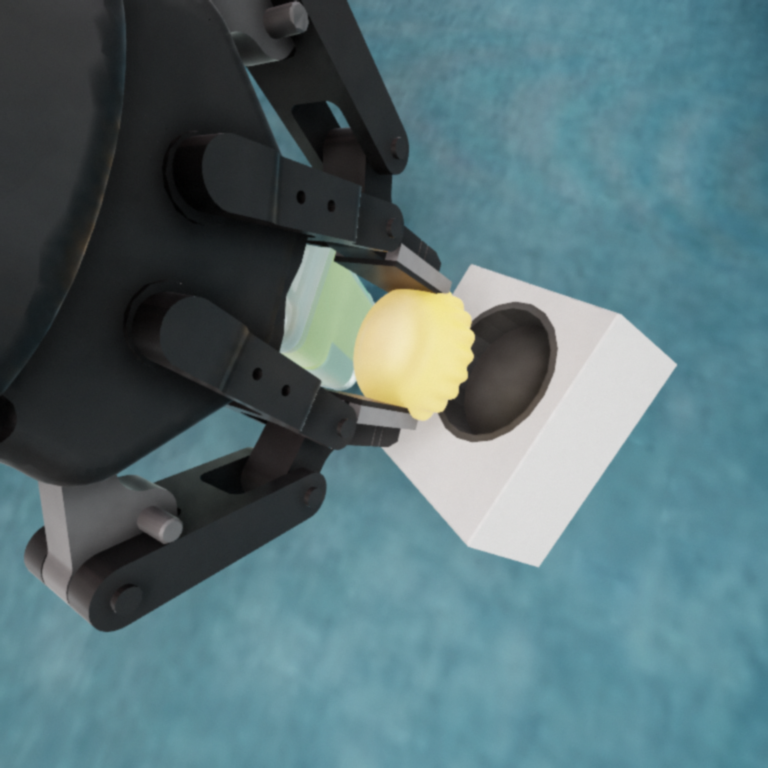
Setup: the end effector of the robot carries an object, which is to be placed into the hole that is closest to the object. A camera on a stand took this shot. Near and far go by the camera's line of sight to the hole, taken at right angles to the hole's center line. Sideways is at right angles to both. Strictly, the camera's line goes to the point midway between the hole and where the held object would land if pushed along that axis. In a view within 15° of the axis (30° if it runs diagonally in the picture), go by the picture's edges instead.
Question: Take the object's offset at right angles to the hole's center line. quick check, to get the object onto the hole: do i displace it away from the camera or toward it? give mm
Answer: toward the camera, 8.7 mm
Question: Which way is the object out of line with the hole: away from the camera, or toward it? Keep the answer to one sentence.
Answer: It is out of line away from the camera.
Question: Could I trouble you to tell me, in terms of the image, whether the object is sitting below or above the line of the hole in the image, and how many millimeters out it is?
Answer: Below, 7.2 mm
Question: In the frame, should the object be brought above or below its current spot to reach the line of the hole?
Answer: Above
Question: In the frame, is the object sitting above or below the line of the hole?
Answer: Below
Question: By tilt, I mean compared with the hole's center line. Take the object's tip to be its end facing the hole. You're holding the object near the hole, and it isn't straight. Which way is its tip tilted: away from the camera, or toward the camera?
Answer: away
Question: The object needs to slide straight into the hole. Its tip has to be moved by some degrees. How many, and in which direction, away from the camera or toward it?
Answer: 8 degrees, toward the camera.
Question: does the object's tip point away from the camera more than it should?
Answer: yes
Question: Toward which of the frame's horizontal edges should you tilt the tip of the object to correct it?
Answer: Toward the bottom edge
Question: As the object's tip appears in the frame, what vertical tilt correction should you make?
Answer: Tip tilted down
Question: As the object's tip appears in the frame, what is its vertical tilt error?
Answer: Tip tilted up
